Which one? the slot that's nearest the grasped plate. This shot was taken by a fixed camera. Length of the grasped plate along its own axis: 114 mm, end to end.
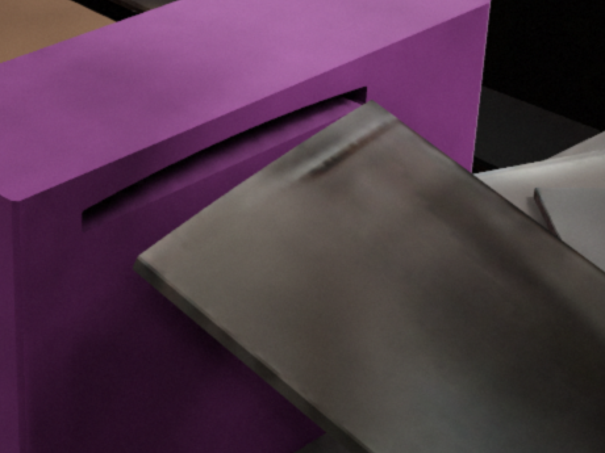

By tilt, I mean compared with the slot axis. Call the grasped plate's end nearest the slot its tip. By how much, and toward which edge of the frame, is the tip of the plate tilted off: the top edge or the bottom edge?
13° toward the top edge

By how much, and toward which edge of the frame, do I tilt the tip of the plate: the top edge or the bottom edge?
13° toward the bottom edge

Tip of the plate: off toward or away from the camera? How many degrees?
Toward, 20°

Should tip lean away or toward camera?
away

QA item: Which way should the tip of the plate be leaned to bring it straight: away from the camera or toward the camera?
The tip should be leaned 20° away from the camera.

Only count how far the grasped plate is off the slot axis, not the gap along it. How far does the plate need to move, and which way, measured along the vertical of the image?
2 mm toward the top

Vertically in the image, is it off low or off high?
Low
